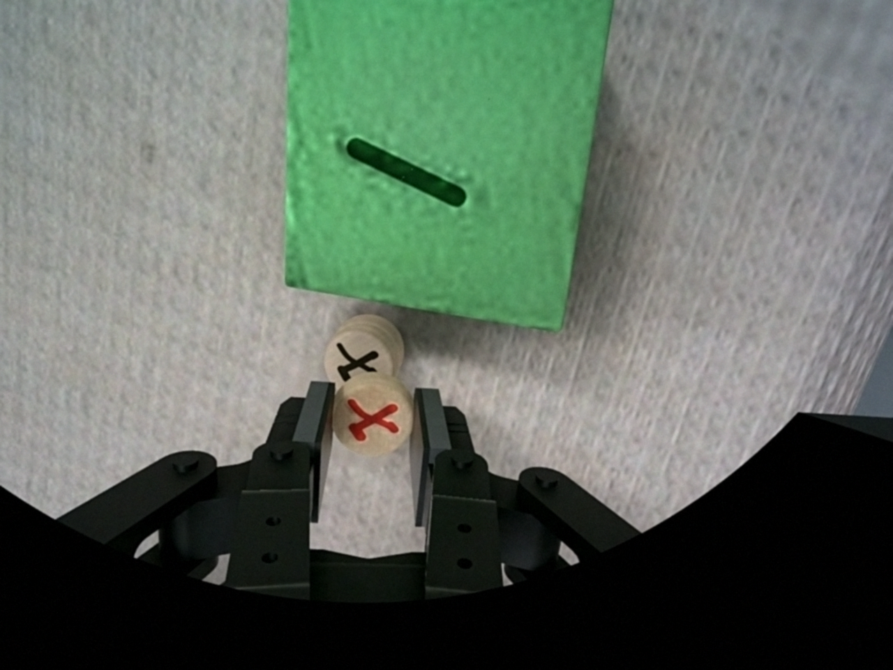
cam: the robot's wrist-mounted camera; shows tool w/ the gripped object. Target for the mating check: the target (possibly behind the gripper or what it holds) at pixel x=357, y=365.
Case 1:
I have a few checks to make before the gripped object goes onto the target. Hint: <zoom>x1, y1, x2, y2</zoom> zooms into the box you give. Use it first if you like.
<zoom>290, 280, 480, 470</zoom>
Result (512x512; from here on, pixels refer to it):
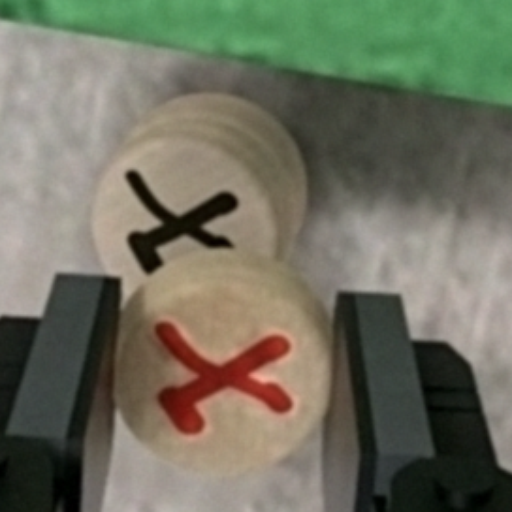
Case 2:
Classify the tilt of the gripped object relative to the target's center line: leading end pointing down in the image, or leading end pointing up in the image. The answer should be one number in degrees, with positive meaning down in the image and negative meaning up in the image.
-4
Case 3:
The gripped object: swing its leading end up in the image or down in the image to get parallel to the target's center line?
Down
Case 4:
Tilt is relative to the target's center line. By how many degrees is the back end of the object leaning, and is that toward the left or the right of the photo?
15°, toward the right.
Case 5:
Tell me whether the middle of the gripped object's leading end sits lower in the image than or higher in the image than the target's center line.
Lower
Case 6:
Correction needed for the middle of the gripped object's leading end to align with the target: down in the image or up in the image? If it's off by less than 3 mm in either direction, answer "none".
Up
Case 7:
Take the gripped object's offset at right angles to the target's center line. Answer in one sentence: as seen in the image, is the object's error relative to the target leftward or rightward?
Its error is rightward.
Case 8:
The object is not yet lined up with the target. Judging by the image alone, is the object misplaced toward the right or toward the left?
Toward the right
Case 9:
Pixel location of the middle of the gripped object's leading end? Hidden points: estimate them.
[225, 341]
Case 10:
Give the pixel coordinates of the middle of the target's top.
[181, 231]
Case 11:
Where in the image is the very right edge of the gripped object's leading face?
[331, 336]
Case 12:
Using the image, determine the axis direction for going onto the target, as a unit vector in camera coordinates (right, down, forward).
[0.18, -0.26, 0.95]
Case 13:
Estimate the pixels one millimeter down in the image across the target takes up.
8.0
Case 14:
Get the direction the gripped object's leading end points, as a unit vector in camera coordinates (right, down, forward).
[-0.09, -0.33, 0.94]
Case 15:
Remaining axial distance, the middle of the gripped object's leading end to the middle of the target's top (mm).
13.8 mm
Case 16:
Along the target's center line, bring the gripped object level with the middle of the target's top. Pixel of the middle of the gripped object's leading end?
[258, 299]
